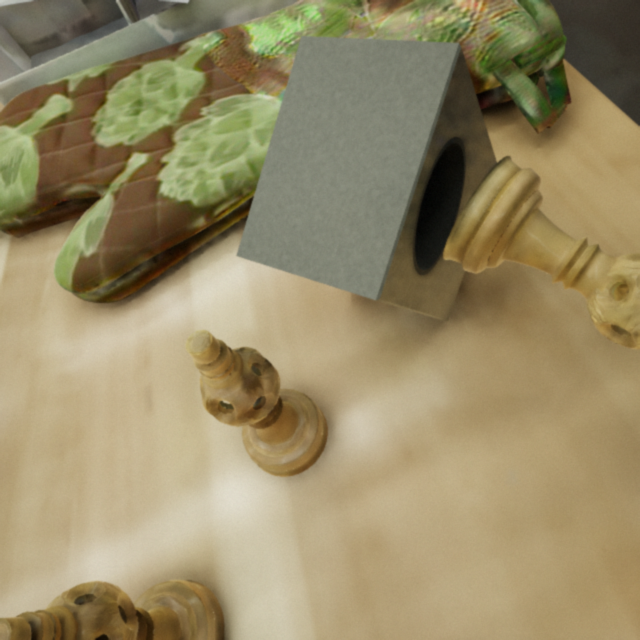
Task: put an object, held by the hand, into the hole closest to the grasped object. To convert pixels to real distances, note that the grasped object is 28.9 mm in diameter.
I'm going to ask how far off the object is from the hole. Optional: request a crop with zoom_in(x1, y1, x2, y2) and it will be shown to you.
zoom_in(260, 0, 640, 380)
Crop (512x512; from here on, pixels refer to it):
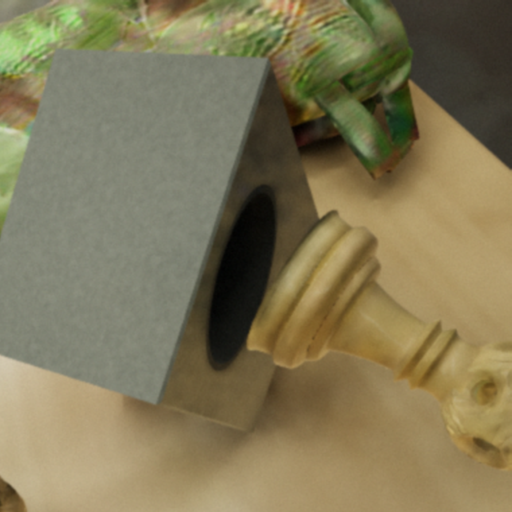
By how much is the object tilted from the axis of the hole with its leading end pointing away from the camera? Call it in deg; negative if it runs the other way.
-1
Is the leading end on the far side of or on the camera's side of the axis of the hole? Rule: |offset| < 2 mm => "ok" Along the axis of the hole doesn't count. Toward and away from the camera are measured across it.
ok
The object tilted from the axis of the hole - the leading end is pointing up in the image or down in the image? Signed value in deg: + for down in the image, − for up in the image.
-17
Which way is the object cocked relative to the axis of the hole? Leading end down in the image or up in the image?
Up
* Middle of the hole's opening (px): (243, 282)
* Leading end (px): (291, 283)
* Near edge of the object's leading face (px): (274, 279)
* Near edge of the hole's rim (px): (216, 277)
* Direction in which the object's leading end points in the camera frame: [-0.76, -0.56, 0.34]
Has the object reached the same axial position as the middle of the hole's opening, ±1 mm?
No
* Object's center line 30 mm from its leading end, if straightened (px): (469, 319)
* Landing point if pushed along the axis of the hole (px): (247, 274)
